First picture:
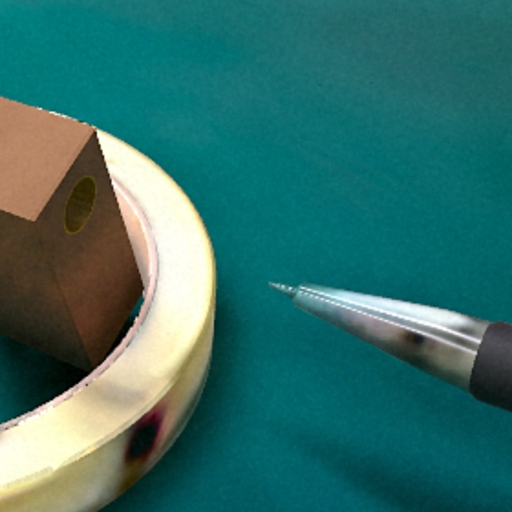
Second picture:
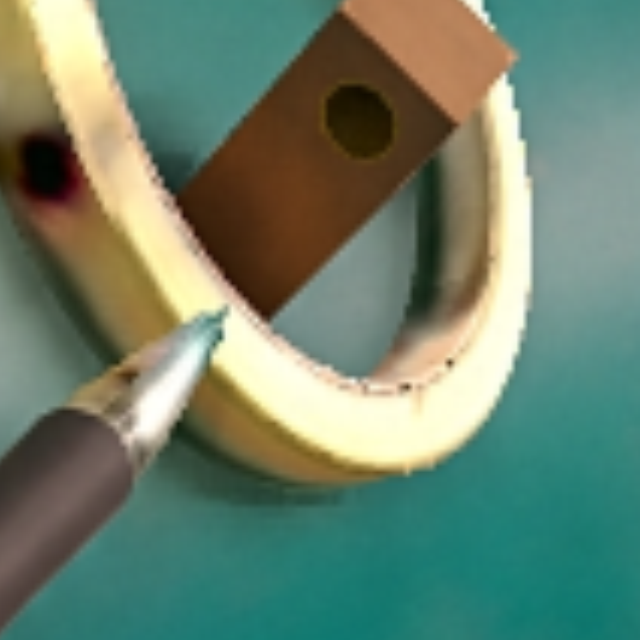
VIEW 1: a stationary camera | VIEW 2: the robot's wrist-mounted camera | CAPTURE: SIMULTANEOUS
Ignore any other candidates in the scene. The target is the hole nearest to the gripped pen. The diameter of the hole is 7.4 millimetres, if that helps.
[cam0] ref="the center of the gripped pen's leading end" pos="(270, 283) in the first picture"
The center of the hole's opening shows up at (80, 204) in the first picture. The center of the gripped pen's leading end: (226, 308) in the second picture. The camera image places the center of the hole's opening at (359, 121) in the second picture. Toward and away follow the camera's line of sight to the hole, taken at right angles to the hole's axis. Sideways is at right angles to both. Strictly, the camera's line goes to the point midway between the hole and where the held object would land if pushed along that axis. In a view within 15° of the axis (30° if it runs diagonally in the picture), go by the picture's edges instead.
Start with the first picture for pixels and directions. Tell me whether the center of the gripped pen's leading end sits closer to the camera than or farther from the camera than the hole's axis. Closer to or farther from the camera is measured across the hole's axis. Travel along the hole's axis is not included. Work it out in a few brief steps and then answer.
The first picture: leading end at (270, 283), hole at (80, 204)
The second picture: leading end at (226, 308), hole at (359, 121)
Let g be the gap along the axis, d the offset away from the first picture's camera, and s the offset downward in the first picture
s ≈ 1.2 mm
In the first picture it looks 25.7 mm out along the axis: 0.9 g + 0.43 d = 25.7
In the second picture it looks 3.2 mm across the axis (down is positive): 0.49 d - 0.87 s = 3.2
Solving: g = 24.4 mm, d = 8.7 mm
So: Farther
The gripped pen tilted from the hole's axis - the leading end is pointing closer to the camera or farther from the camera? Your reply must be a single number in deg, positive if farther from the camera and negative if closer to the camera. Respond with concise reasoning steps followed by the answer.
Leading end at (270, 283)
20 mm back along its center line: (428, 339)
If it were straight, that would be at (428, 341)
The difference has a component of 0.4 px closer to the camera
At about 1.53 px/mm, that's 0.4 / 1.53 = 0.3 mm
Its rear end leans asin(0.3 / 20) = 1° that way, so its leading end points farther from the camera
So: 1
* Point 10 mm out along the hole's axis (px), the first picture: (148, 229)
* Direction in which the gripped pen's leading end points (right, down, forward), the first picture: [-0.82, -0.25, 0.51]
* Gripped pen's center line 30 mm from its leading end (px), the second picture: (61, 482)
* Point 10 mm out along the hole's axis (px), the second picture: (318, 162)
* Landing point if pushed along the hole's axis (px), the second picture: (332, 195)
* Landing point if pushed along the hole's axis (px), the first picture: (103, 223)
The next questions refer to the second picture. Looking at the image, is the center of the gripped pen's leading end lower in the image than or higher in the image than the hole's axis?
Lower
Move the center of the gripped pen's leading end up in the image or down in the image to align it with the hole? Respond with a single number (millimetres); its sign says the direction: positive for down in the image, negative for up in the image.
-3.0
